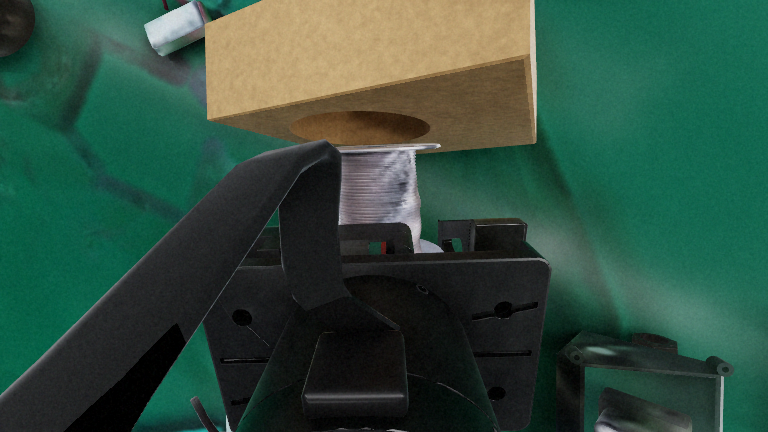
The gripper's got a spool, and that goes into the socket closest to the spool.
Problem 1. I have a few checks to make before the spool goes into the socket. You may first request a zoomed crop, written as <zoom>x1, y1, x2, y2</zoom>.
<zoom>240, 20, 530, 310</zoom>
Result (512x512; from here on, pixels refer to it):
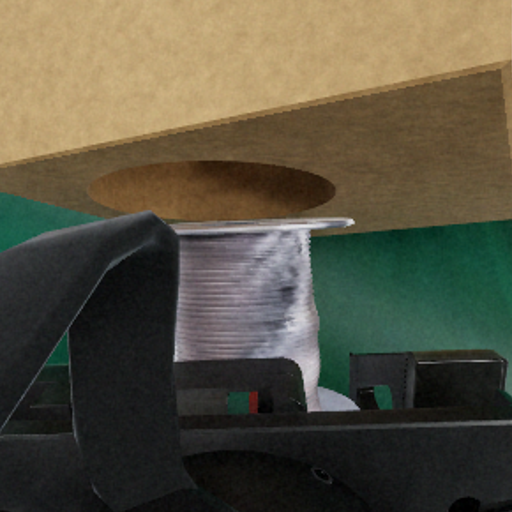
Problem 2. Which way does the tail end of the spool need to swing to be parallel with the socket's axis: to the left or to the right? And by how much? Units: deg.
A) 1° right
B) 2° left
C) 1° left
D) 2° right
B
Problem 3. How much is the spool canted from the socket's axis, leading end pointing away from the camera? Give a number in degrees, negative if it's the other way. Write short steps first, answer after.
If it were straight, the spool would be seen about 79° from end-on
It's seen about 91° from end-on
Its tail end leans 91 - 79 = 12° further from the camera, so its leading end points nearer to the camera
Answer: -12
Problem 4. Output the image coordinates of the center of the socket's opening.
(212, 197)
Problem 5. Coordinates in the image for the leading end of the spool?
(232, 222)
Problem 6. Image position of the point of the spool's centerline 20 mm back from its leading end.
(235, 293)
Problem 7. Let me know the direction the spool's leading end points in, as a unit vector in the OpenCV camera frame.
[-0.03, -0.97, -0.24]
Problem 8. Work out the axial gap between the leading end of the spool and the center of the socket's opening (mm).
6.8
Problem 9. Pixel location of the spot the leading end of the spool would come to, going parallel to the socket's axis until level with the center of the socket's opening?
(232, 197)
